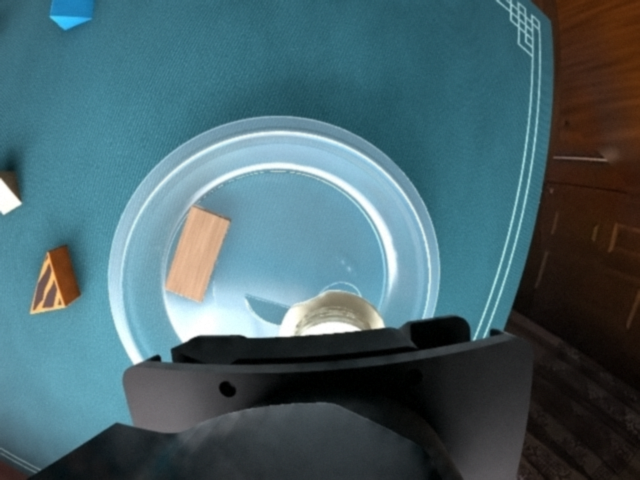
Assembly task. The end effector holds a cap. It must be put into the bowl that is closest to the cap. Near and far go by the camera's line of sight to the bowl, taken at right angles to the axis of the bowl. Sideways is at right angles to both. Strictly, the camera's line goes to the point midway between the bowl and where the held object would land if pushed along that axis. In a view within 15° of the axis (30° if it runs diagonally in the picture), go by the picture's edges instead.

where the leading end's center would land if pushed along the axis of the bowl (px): (323, 323)
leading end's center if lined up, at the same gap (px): (290, 320)
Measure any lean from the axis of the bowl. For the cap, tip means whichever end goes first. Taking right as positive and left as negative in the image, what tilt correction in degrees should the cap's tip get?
-15°
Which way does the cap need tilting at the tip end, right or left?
Left
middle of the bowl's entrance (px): (285, 306)
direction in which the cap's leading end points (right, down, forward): [0.02, -0.21, 0.98]
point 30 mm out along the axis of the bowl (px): (293, 327)
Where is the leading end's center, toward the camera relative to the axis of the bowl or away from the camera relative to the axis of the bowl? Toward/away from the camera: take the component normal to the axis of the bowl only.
away
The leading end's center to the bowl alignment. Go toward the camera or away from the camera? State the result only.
toward
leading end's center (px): (332, 338)
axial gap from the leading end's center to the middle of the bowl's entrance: 21.0 mm
